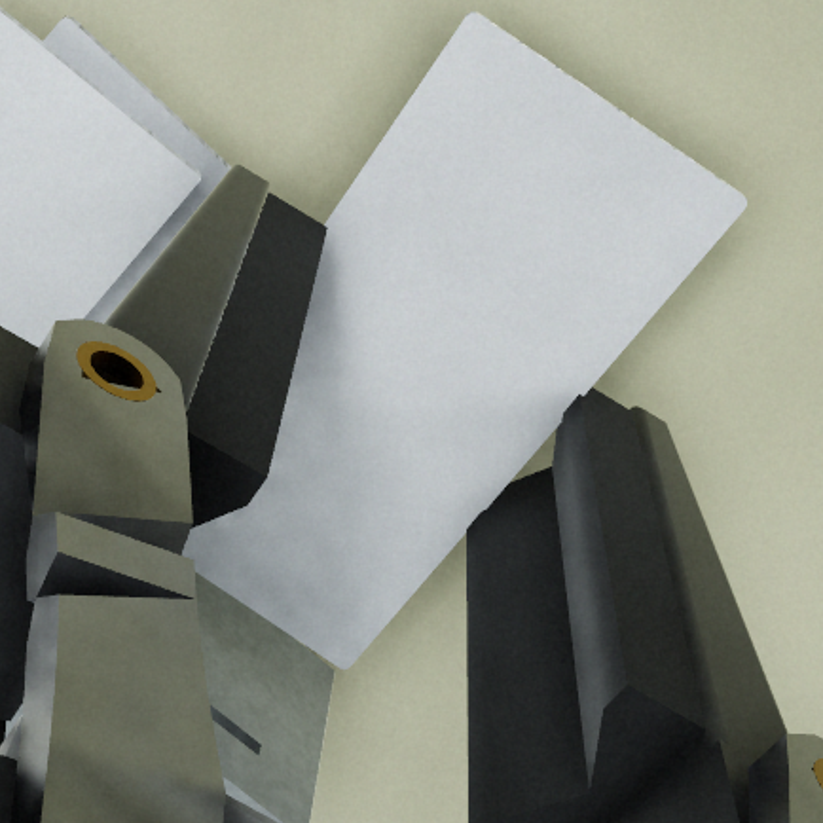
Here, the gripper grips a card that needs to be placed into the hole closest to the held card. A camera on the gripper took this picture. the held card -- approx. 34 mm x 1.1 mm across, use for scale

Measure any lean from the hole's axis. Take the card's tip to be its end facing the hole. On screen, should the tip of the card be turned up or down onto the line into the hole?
up
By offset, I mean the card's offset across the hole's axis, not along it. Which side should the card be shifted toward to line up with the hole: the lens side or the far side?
the lens side
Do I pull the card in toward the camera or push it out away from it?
Pull it in toward the camera, 7.4 mm.
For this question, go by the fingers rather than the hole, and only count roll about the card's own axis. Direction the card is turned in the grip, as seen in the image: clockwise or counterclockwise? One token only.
clockwise
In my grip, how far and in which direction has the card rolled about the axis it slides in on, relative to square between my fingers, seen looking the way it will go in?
6.5° clockwise
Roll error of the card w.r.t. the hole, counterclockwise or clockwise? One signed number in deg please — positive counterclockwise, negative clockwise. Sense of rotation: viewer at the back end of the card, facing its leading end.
-6.1
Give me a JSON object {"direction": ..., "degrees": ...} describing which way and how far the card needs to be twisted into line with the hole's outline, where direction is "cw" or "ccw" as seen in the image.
{"direction": "ccw", "degrees": 6.1}
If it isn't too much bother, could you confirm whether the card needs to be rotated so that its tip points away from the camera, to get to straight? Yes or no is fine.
No
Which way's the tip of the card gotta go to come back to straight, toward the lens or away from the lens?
Toward
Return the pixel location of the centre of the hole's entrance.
(157, 669)
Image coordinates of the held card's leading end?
(235, 595)
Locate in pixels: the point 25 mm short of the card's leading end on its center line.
(342, 455)
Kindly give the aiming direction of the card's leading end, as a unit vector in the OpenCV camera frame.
[-0.50, 0.72, 0.48]
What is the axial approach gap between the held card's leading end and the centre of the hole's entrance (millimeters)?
11.2
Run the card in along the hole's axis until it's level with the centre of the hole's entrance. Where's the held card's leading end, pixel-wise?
(179, 641)
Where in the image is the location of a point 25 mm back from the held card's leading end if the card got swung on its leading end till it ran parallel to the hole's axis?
(372, 481)
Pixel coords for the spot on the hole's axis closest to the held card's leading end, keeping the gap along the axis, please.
(214, 622)
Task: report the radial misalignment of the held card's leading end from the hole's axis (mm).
7.5
